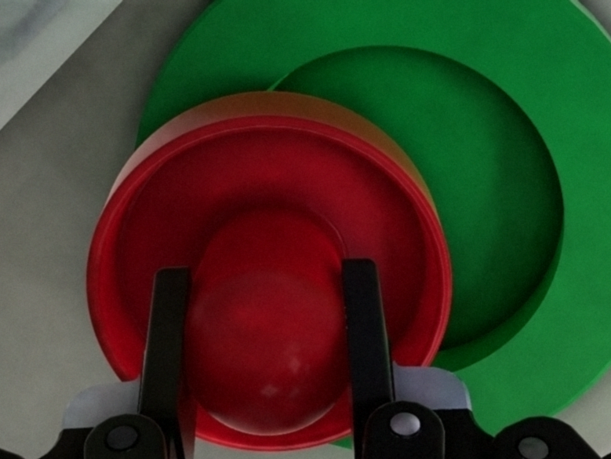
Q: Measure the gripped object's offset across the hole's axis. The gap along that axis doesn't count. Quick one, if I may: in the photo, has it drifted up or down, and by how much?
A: Down, 7 mm
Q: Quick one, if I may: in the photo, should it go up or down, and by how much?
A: Up, 7 mm
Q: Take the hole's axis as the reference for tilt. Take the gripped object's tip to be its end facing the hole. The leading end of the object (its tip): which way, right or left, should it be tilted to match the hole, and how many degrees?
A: Right, 14.7°
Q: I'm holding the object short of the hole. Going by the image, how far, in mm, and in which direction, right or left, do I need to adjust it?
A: 23 mm, right
